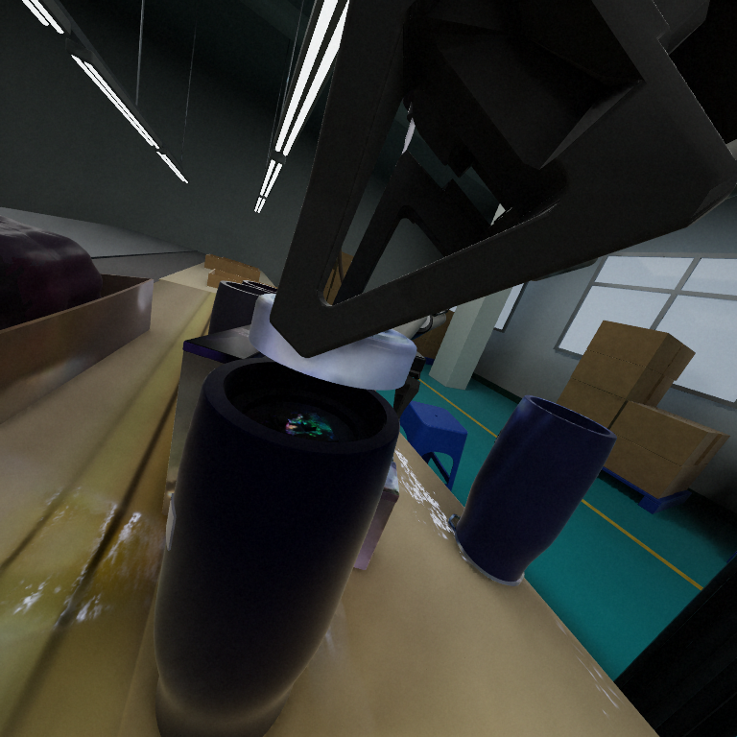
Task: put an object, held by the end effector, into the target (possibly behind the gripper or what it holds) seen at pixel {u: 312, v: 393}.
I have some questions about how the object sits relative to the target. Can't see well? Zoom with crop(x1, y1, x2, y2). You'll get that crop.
crop(180, 240, 490, 550)
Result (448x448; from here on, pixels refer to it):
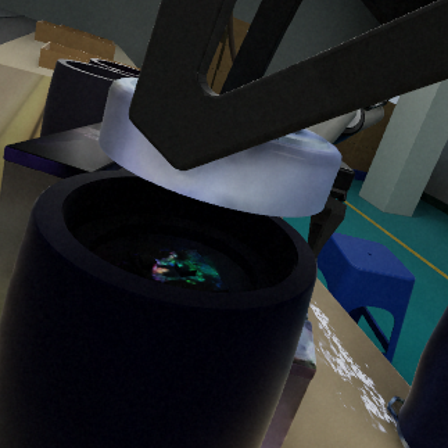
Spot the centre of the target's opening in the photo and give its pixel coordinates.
(190, 222)
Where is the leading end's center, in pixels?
(218, 166)
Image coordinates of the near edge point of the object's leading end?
(210, 203)
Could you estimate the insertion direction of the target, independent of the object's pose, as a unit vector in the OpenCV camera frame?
[-0.31, 0.91, 0.27]
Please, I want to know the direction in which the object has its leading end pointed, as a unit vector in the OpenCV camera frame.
[-0.32, 0.91, 0.25]
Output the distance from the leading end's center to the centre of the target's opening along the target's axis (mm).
17.0 mm
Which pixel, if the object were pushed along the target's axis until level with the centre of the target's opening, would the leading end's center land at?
(202, 222)
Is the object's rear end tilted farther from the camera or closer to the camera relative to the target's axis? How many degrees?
farther, 1°
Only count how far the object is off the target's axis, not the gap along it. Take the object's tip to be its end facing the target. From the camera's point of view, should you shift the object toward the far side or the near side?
The near side
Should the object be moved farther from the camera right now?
No
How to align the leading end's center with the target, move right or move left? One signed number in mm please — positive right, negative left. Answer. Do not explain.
-3.0
